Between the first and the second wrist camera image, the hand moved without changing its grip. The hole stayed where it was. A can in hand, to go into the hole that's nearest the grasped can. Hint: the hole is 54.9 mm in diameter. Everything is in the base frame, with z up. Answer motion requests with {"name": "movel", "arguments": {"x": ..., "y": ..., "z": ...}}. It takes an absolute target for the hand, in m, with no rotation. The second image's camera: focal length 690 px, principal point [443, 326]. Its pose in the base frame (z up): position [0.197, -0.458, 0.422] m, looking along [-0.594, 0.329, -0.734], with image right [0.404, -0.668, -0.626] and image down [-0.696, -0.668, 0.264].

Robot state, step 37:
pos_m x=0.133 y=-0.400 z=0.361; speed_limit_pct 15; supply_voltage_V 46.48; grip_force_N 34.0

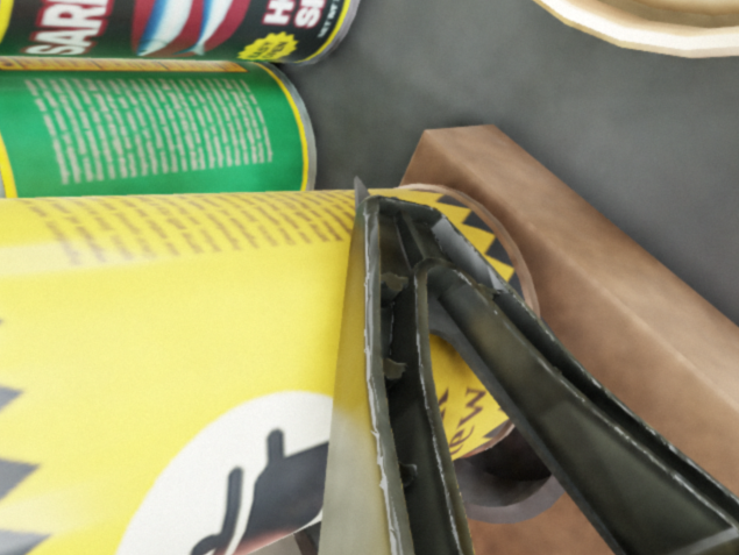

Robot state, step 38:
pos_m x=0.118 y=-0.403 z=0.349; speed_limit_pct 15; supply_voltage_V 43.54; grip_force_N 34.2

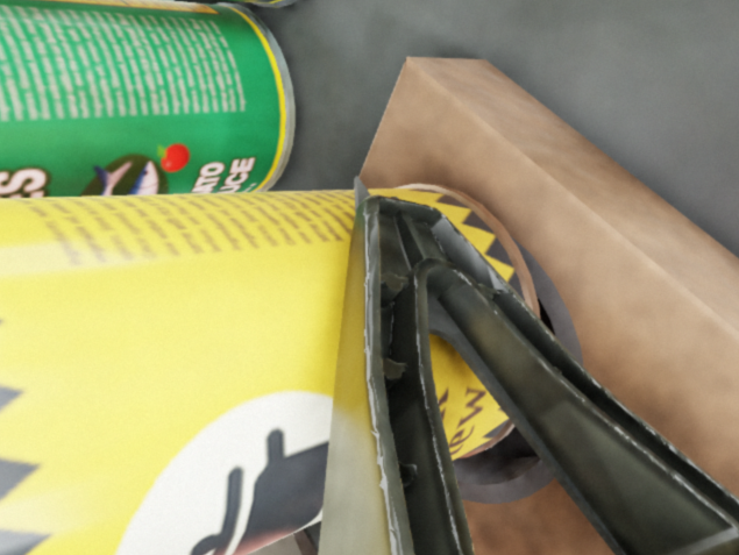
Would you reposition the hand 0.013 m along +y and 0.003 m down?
{"name": "movel", "arguments": {"x": 0.118, "y": -0.390, "z": 0.346}}
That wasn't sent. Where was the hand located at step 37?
x=0.133 y=-0.400 z=0.361
